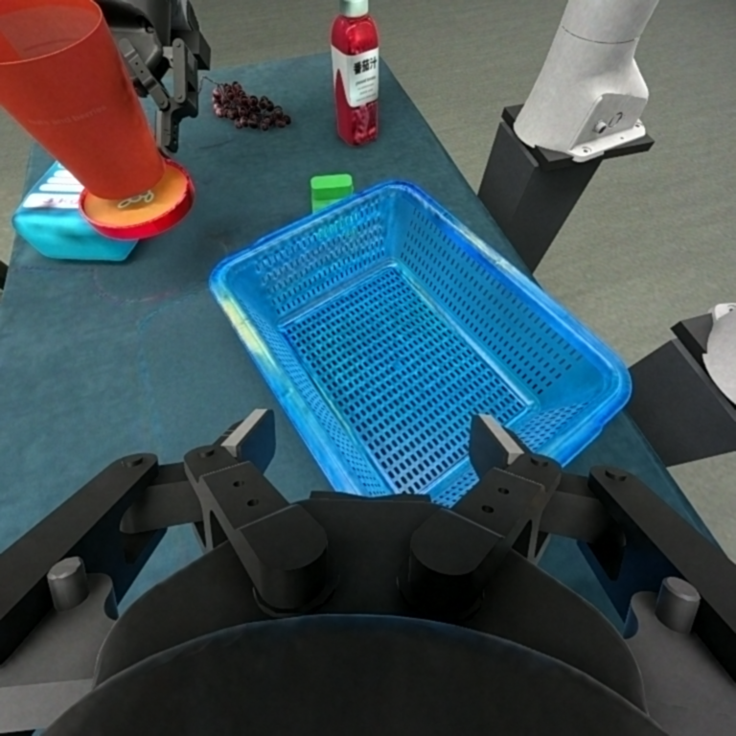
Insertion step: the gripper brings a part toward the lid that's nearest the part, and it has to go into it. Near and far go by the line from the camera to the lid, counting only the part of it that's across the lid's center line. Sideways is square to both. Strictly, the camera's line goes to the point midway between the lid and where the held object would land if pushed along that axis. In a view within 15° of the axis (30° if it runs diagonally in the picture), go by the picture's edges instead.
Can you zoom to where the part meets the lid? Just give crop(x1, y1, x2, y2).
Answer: crop(0, 20, 330, 350)
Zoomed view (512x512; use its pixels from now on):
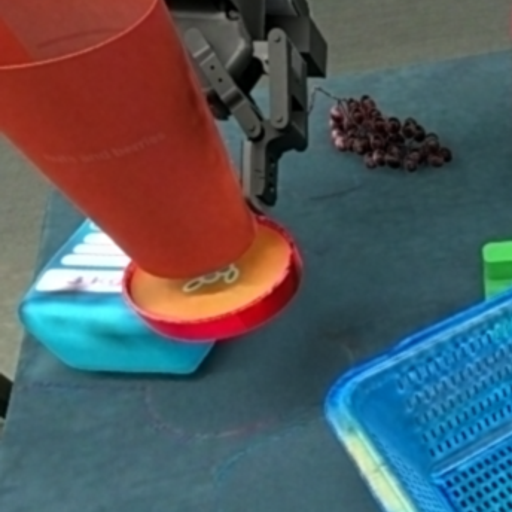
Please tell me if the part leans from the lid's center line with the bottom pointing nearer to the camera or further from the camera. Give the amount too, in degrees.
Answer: further, 2.0°
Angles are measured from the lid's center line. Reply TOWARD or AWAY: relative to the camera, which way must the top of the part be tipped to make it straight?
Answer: AWAY
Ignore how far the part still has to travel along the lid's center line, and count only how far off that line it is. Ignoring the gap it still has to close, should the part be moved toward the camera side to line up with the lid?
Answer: Yes
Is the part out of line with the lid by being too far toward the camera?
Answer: No
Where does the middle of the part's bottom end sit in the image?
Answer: (196, 238)
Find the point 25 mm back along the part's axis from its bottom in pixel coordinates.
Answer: (171, 202)
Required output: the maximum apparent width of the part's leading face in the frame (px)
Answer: 130 px
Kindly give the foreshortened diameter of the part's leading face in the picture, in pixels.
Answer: 76 px
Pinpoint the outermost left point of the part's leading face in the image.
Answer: (135, 263)
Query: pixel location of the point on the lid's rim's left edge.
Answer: (128, 297)
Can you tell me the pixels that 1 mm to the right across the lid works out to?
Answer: 1.5
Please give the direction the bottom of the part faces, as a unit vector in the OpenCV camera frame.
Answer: [-0.01, 0.42, 0.91]
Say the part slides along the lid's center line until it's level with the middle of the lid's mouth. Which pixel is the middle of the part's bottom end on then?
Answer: (205, 252)
